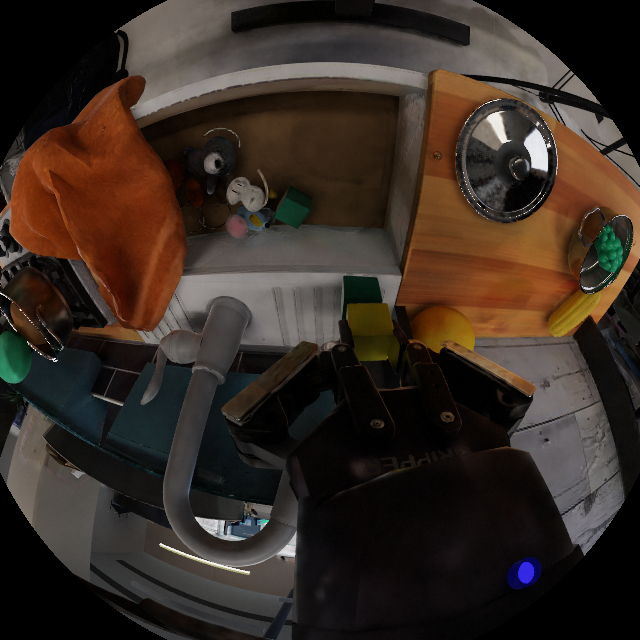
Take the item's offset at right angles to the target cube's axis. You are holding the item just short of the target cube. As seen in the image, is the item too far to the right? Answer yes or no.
Yes
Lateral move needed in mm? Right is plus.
-2.8 mm
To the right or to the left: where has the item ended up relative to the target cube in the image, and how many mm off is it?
To the right, 2.8 mm
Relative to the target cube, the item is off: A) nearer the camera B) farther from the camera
A
